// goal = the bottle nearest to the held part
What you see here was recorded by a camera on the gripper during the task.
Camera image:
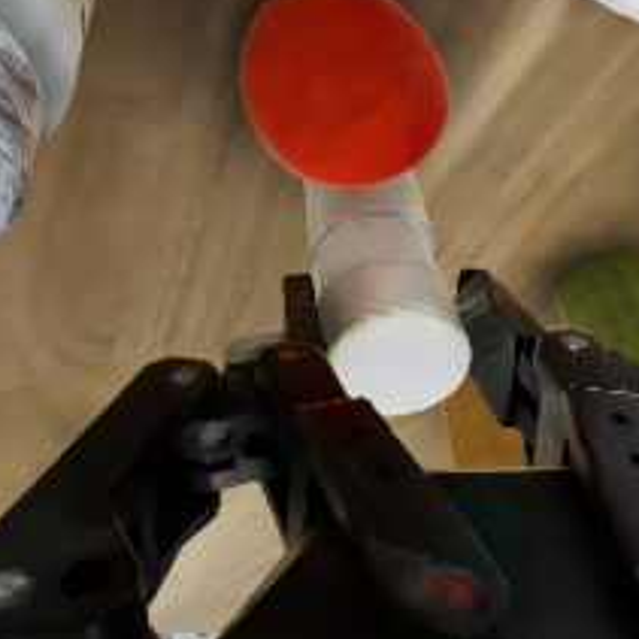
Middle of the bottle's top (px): (379, 293)
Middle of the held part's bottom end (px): (383, 308)
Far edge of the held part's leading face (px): (392, 355)
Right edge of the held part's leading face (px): (451, 294)
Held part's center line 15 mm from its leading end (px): (395, 353)
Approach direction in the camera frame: [-0.05, -0.74, 0.67]
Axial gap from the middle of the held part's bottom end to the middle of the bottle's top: 5.8 mm
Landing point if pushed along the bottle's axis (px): (379, 288)
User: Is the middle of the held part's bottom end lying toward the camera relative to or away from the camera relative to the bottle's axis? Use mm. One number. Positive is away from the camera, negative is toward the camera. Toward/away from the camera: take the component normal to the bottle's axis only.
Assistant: -1.9
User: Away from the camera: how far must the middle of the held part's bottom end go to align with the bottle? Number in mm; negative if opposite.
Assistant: 1.9
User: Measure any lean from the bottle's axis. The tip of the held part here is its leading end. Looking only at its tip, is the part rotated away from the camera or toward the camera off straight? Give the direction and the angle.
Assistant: Away from the camera, 13.2°
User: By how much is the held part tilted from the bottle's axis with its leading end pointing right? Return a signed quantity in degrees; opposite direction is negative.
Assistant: -3.2
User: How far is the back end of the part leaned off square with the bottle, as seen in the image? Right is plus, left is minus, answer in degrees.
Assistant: 3.2°
